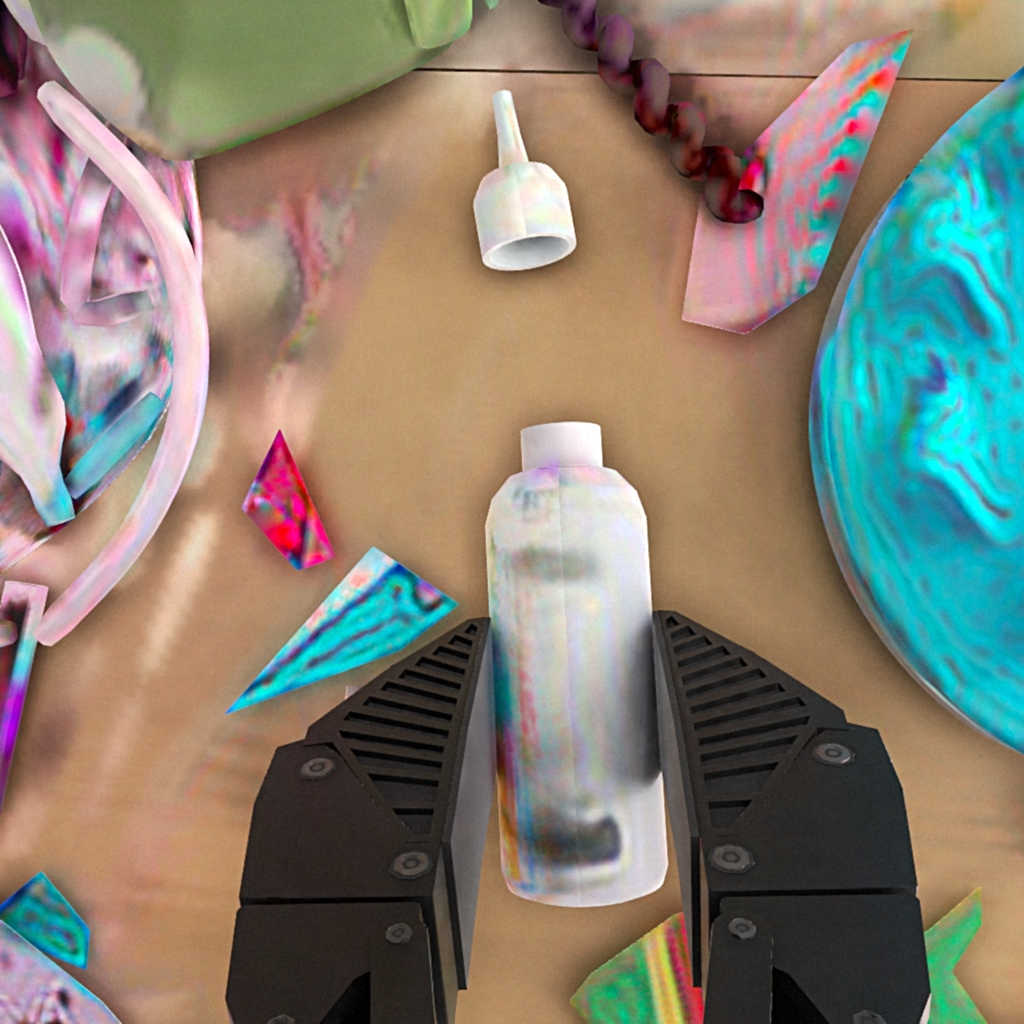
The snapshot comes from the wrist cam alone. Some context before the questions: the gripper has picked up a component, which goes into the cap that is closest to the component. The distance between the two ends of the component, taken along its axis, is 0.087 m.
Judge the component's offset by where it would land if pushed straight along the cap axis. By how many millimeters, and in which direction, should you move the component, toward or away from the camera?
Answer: 9.8 mm away from the camera

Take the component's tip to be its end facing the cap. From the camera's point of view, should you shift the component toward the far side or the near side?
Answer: The far side

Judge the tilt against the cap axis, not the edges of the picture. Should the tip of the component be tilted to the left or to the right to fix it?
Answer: The tip should be tilted to the left.
